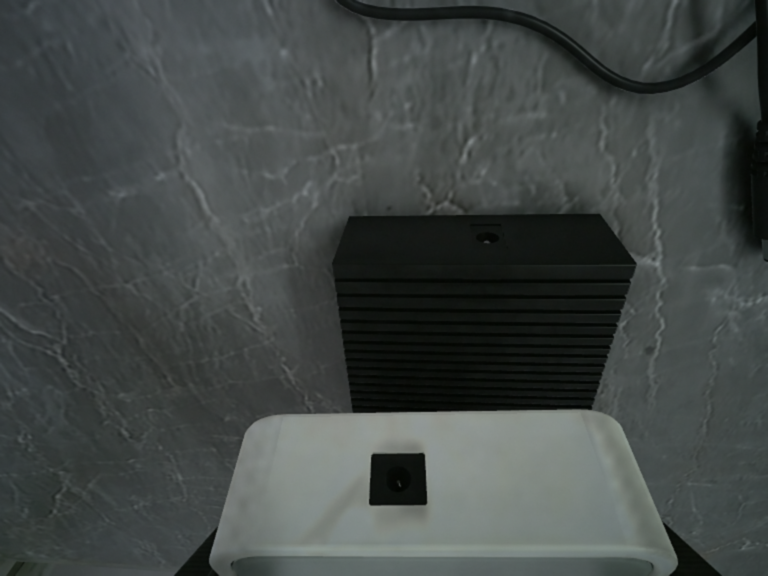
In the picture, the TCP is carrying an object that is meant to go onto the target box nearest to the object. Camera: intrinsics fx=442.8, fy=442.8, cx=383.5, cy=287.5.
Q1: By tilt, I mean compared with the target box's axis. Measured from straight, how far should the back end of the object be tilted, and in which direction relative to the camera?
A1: 8°, toward the camera
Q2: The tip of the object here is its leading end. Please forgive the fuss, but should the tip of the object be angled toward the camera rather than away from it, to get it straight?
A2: No
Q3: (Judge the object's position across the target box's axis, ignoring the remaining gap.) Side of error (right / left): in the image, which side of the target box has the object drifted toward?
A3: Left
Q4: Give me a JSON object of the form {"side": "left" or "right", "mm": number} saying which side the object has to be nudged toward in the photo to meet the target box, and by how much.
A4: {"side": "right", "mm": 10}
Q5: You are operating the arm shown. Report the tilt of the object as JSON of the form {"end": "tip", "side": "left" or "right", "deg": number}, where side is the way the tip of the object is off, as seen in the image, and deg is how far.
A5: {"end": "tip", "side": "left", "deg": 3}
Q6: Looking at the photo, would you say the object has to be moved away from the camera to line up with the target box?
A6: Yes
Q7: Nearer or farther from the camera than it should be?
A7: nearer
